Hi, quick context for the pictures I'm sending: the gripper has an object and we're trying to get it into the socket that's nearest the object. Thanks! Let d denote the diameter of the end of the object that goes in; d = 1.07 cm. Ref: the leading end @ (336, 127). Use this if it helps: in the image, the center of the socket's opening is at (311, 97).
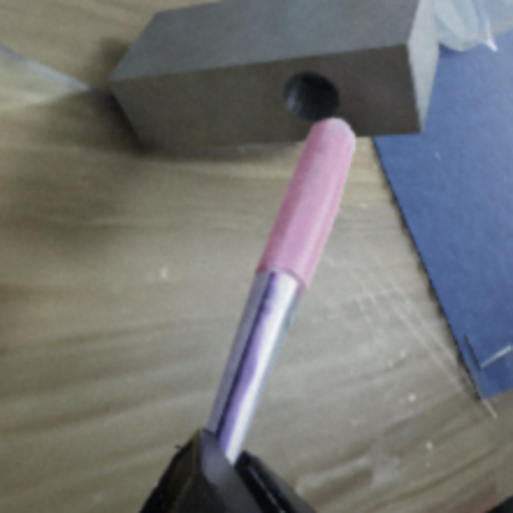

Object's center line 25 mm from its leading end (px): (306, 209)
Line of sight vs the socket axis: 38.9°
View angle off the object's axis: 42.0°
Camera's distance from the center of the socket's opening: 14.9 cm
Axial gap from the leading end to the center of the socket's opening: 13 mm
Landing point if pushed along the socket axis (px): (348, 92)
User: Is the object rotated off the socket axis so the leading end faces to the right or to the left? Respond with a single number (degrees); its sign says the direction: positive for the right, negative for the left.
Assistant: 1.1
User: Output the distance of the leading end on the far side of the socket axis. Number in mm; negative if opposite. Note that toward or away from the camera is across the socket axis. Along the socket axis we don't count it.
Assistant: -5
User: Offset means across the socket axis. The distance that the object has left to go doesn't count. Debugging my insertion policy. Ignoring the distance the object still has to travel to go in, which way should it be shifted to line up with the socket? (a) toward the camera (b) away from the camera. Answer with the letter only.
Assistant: b
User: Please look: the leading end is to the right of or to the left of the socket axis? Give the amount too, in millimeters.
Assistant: 8 mm right
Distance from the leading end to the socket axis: 9 mm
